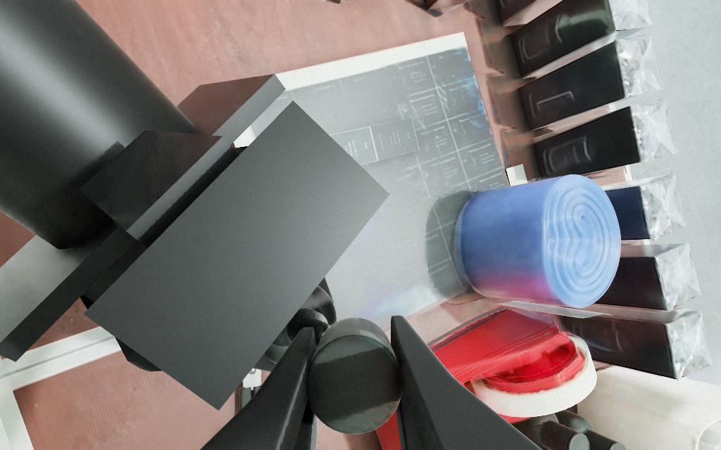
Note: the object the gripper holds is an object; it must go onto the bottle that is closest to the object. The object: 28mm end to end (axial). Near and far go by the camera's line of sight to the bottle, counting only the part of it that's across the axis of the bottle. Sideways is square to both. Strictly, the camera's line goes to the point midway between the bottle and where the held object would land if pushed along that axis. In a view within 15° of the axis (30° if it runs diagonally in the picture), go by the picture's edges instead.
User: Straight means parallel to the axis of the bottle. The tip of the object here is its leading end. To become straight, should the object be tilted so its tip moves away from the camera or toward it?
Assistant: It should be tilted so its tip moves toward the camera.
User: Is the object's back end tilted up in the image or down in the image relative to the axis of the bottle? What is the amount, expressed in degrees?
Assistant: Down, 11°
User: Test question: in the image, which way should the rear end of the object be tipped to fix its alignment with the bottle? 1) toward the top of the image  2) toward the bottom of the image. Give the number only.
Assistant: 1
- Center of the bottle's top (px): (321, 335)
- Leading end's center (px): (354, 354)
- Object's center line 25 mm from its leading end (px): (354, 380)
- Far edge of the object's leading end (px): (385, 375)
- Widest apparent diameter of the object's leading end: 76 px
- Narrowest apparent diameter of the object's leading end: 74 px
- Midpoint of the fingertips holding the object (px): (352, 339)
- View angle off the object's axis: 13°
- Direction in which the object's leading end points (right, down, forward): [-0.01, 0.08, 1.00]
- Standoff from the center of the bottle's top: 29 mm
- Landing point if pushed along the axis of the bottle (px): (322, 336)
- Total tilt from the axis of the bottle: 22°
